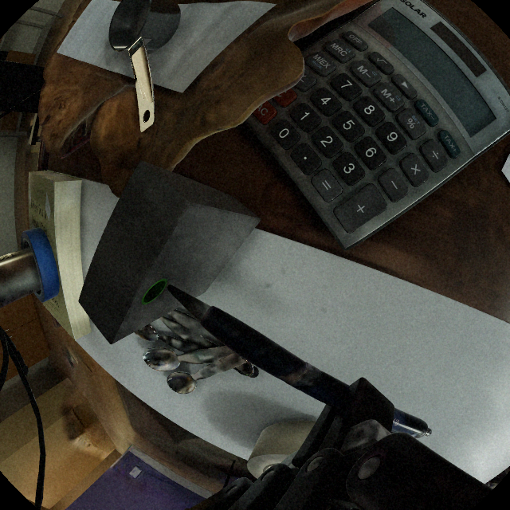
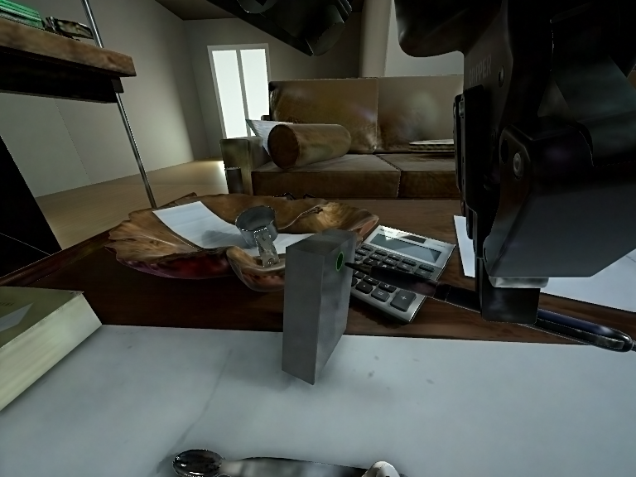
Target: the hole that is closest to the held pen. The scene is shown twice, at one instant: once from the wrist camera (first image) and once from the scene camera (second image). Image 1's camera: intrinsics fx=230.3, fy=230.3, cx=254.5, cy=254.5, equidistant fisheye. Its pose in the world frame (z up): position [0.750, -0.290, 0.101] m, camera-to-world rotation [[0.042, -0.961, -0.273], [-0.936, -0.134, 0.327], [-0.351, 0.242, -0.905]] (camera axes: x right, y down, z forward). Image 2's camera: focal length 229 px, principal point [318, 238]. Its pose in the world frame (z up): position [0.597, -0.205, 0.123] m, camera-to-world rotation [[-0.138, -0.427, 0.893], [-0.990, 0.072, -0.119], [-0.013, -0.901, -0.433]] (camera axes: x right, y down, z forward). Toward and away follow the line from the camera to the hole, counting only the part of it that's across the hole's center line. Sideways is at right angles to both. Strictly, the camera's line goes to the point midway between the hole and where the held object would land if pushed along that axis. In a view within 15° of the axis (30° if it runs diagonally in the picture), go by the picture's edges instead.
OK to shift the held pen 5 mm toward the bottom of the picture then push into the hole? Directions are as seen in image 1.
Not yet. Tilt the held pen's rear end 7.2 degrees toward the bottom of the picture, pivoting on its leading end. Then make that move, and push it straight in.
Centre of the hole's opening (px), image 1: [154, 291]
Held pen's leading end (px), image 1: [167, 286]
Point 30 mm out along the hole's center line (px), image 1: [217, 352]
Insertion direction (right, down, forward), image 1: [-0.76, -0.64, 0.12]
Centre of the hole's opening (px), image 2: [339, 261]
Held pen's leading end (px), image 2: [344, 263]
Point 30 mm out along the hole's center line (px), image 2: [389, 272]
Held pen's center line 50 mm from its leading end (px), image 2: [428, 287]
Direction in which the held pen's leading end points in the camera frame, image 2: [-0.92, -0.25, 0.29]
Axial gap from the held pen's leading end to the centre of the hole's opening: 2 mm
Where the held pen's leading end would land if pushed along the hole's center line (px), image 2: [341, 262]
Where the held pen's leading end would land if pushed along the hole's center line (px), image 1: [163, 282]

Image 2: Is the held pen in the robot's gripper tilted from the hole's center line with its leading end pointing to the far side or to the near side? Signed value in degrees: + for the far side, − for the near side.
-6.7

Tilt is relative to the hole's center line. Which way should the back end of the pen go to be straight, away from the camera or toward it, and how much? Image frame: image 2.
Toward the camera, 6.7 degrees.
